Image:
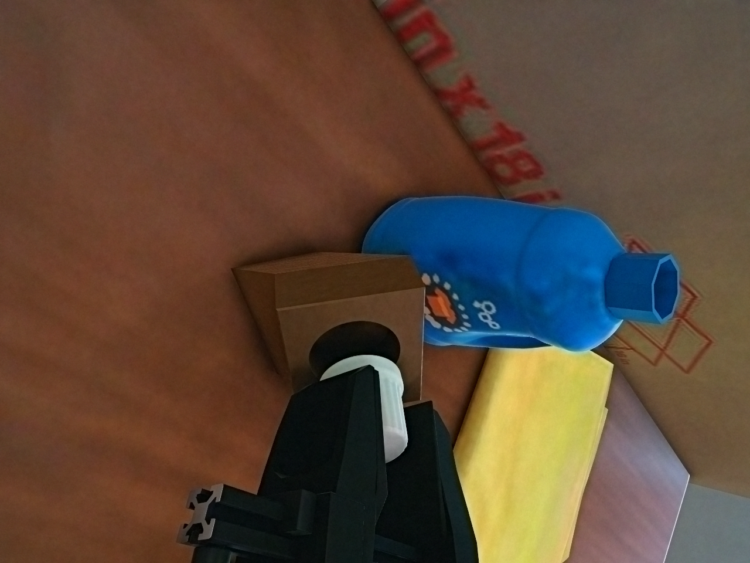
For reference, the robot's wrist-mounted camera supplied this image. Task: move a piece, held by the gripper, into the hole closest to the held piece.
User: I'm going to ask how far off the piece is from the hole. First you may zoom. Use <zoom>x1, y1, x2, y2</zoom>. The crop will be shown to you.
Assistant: <zoom>250, 270, 440, 460</zoom>
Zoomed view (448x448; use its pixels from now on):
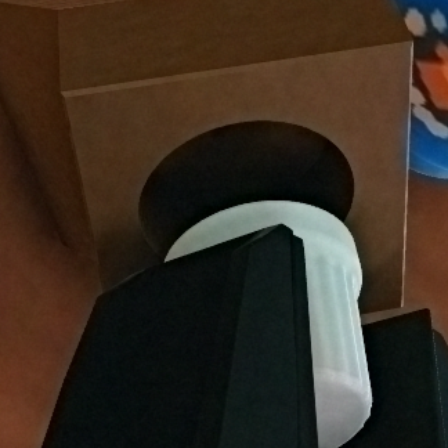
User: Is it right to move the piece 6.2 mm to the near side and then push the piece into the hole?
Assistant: Not yet. Tilt the piece's back end 4° to the near side, pivoting on its leading end. Then make that move, and push it straight in.
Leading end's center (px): x=258, y=261
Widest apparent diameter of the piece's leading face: 195 px
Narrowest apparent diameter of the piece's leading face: 119 px
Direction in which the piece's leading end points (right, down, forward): [-0.17, -0.65, 0.74]
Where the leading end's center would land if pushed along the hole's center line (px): x=253, y=235
